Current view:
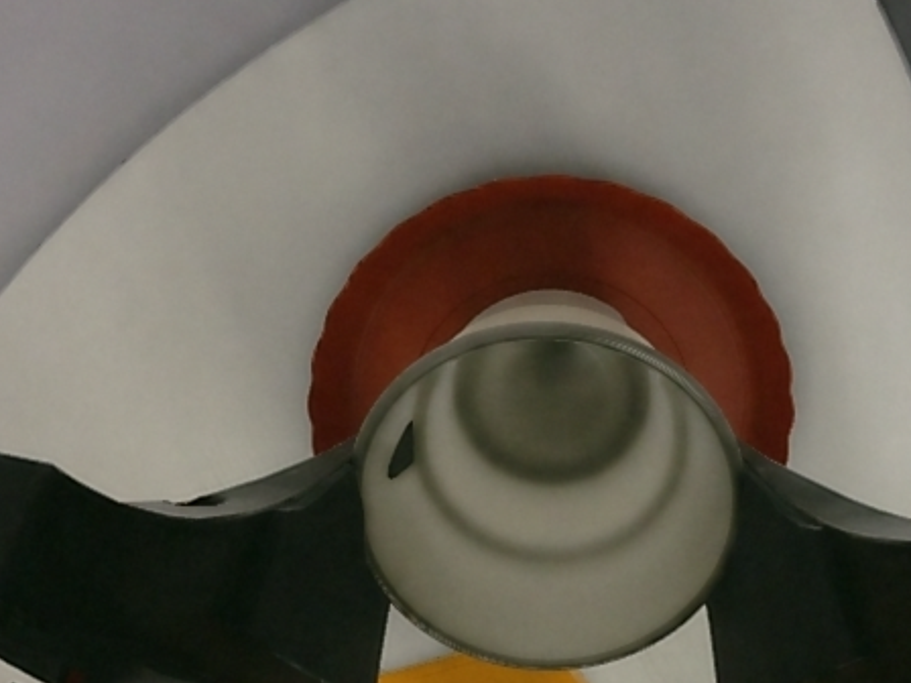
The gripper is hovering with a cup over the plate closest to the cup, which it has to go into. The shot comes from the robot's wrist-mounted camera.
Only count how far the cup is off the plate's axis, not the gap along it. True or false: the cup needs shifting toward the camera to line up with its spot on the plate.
False
